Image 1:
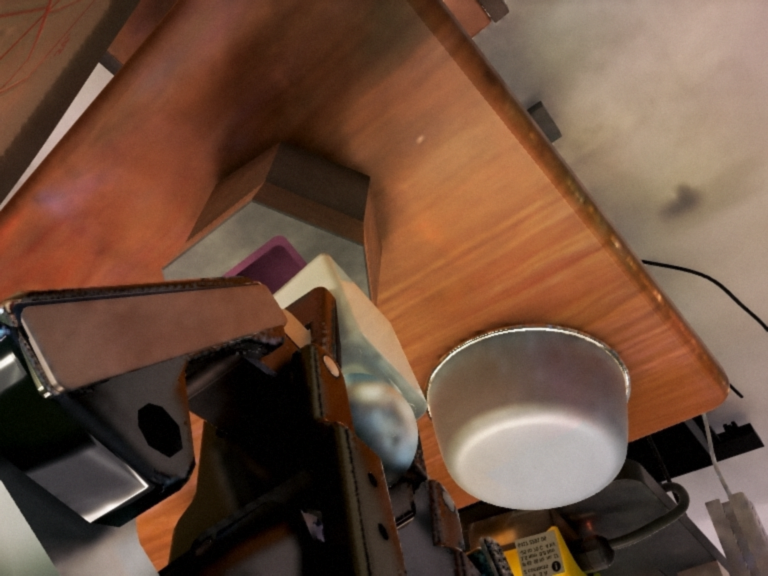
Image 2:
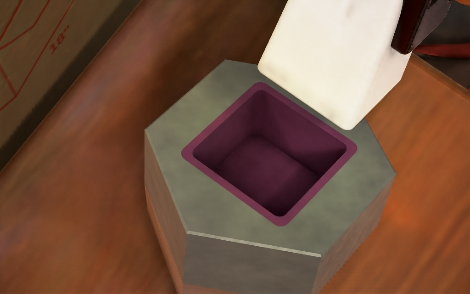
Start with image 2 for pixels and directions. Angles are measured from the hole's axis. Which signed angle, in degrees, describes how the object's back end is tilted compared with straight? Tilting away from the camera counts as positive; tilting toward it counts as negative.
+7.4°
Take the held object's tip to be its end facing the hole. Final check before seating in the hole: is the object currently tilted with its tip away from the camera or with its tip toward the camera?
It is tilted with its tip 7.4° toward the camera.
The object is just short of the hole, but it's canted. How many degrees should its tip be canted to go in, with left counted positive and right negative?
-8.3°
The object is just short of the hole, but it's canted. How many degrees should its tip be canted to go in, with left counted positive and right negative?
-8.3°
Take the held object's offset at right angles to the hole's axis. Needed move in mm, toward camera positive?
14 mm
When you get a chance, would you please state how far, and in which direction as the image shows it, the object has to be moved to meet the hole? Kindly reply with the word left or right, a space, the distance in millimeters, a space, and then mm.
left 14 mm
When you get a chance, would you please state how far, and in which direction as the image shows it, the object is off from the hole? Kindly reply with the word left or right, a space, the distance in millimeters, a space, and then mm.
right 14 mm
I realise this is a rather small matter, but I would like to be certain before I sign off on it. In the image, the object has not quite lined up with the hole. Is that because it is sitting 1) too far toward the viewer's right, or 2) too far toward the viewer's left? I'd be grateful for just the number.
1
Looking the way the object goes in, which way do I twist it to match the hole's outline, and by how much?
Clockwise, 2.4°
